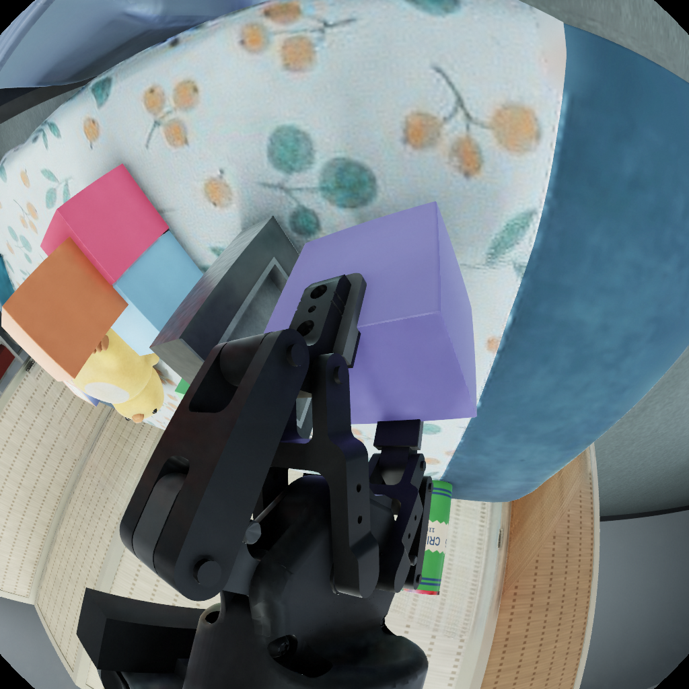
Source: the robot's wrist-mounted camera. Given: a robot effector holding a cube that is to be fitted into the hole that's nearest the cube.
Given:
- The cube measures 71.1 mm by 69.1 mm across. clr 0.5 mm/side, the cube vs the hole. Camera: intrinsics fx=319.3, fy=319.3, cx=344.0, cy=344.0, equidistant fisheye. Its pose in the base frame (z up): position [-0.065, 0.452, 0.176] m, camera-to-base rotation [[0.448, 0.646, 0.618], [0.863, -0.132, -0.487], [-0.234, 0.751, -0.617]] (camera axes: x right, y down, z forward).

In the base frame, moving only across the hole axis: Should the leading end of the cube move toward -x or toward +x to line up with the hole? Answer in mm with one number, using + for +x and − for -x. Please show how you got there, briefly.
Move toward the bottom of the picture ≈ 0.6 mm, along [0.74, 0.00, 0.67]
Move further from the camera ≈ 13.5 mm, along [0.67, 0.00, -0.74]
x: 0.6 × 0.74 + 13.5 × 0.67 = 9.5 mm
Final answer: 9.5
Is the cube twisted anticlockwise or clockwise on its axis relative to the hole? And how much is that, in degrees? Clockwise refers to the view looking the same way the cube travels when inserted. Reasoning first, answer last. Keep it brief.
Across its leading end, its midline runs from (305, 392) to (337, 289)
Matched to the hole, that would run from (303, 389) to (338, 292)
So it's rolled about 4° anticlockwise
Final answer: 4° anticlockwise
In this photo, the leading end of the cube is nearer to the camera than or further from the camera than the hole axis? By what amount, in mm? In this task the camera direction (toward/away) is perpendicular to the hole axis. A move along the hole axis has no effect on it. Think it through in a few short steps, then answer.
Leading end at (323, 334), hole at (286, 342)
Gap along the axis ≈ 36.5 mm
Pushed straight in, it lands at (271, 343)
Its miss has a component of 14.6 px nearer to the camera
Scale that way ≈ 1.08 px/mm
Offset = 14.6 / 1.08 = 13.5 mm
Final answer: 13.5 mm nearer
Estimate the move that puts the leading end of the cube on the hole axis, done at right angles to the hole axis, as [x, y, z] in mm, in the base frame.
[9.6, 0.0, -9.6]
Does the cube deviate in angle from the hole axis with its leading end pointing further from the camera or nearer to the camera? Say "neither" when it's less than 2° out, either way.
neither
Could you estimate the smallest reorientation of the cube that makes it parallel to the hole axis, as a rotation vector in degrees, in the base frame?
[1, 0, 0]
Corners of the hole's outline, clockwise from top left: (275, 263), (328, 338), (299, 421), (222, 347)
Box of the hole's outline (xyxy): [222, 263, 328, 421]
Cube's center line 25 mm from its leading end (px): (366, 326)
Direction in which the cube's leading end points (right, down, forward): [-0.86, 0.14, 0.48]
